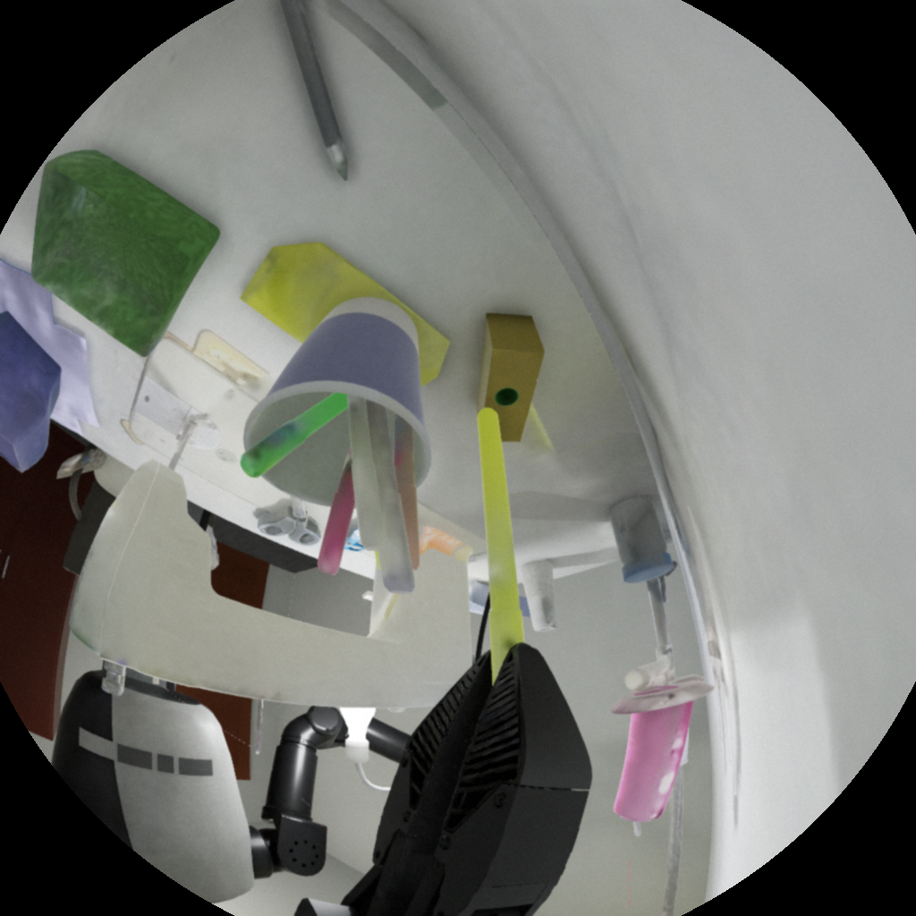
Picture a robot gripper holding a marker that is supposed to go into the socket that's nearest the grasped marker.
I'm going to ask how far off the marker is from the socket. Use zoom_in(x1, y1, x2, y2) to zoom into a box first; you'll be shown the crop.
zoom_in(380, 320, 530, 470)
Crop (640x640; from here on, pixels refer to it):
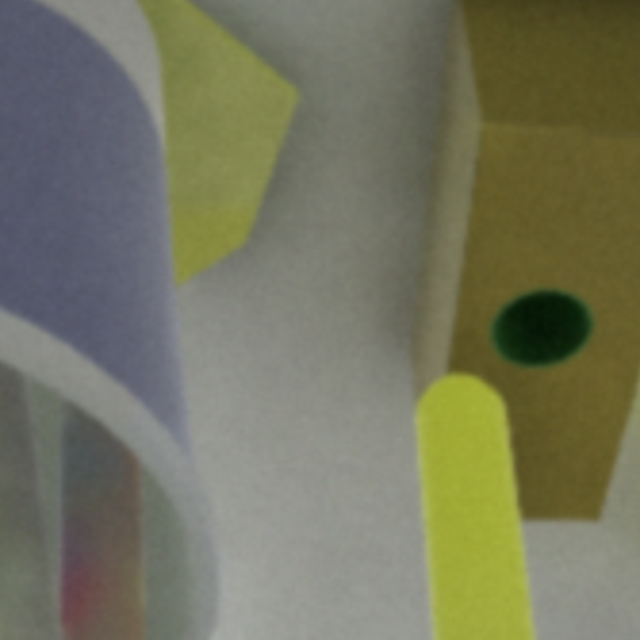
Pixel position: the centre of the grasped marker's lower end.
(457, 395)
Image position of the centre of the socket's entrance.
(541, 329)
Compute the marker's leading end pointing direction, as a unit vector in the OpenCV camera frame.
[-0.02, -0.80, 0.60]
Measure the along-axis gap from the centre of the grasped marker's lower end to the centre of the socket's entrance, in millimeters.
21
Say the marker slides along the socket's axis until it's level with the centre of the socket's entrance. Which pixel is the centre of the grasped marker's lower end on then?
(444, 280)
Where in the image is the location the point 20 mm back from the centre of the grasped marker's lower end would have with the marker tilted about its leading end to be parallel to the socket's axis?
(471, 521)
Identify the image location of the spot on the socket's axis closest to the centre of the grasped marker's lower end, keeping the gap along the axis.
(561, 443)
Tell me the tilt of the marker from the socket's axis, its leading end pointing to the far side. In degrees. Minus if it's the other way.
1
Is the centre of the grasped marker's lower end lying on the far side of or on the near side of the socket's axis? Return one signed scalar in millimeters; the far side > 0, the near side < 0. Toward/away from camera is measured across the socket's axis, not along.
-12
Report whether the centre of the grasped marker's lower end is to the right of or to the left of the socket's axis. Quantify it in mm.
12 mm left
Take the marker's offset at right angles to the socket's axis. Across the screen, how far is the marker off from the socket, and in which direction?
12 mm to the left
